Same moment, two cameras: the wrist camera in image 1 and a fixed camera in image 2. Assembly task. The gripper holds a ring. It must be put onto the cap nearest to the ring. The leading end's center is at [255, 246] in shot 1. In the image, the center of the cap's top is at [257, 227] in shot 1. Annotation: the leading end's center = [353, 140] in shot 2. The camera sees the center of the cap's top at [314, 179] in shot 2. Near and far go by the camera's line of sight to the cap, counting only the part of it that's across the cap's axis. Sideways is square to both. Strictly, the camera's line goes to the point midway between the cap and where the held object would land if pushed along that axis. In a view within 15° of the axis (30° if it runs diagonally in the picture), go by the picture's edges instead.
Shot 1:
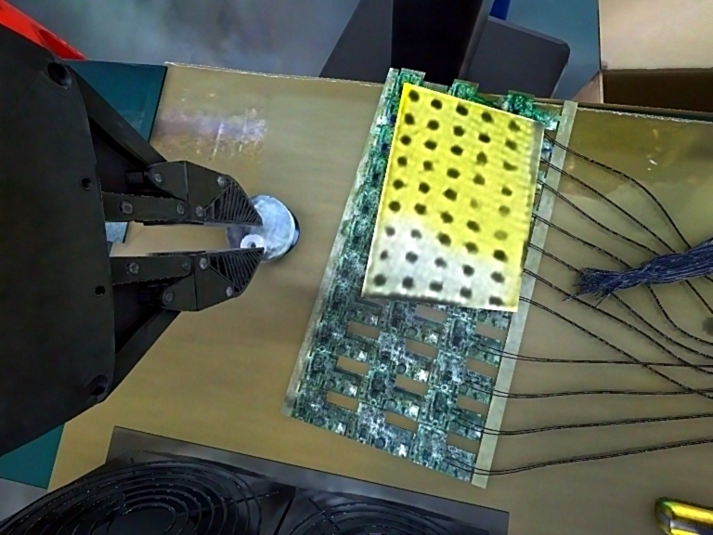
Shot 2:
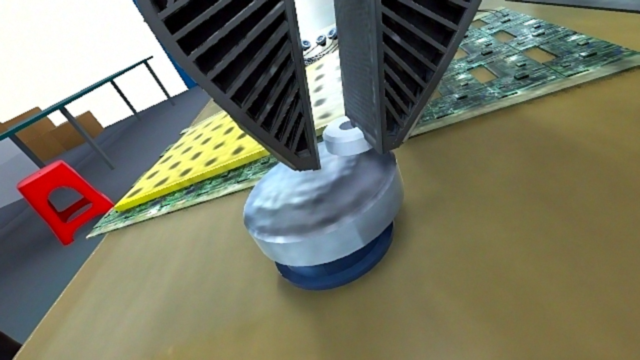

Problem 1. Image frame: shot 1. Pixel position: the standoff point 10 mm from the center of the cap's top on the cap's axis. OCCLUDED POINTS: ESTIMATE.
[251, 223]
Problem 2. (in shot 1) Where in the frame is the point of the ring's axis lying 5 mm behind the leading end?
[251, 245]
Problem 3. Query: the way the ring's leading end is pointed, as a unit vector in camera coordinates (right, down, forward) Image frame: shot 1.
[0.10, 0.02, 0.99]
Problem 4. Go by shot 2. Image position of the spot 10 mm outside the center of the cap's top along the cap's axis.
[300, 150]
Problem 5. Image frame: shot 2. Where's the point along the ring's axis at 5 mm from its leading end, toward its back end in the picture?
[349, 124]
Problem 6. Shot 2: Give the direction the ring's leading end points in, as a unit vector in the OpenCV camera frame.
[0.27, 0.81, 0.52]
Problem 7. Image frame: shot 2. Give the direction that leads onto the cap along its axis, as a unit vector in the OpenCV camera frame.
[0.38, 0.78, 0.50]
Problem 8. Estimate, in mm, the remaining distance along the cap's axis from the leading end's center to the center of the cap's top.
5.1 mm
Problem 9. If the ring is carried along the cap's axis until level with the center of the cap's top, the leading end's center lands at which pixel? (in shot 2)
[359, 155]
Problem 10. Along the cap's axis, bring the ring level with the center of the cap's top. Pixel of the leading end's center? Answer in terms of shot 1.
[258, 248]
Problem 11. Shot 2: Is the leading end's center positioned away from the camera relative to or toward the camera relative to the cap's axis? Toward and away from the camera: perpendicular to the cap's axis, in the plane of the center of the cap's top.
Away
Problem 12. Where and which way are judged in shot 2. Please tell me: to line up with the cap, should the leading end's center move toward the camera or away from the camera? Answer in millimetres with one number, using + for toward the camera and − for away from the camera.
2.0
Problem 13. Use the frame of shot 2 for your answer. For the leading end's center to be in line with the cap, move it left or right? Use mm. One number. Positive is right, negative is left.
-14.4
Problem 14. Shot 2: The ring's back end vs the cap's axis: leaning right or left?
Right
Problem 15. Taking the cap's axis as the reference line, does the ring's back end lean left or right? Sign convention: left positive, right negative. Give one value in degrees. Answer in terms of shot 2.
-7
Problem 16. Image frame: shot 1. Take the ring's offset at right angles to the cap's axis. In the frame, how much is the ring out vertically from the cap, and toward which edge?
12.0 mm, toward the bottom edge
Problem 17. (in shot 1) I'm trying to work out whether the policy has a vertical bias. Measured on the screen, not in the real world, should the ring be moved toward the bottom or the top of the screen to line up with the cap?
Top
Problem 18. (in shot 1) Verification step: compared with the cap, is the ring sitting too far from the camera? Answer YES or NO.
NO
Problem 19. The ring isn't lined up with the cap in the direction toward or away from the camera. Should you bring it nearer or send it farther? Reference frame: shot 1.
Farther
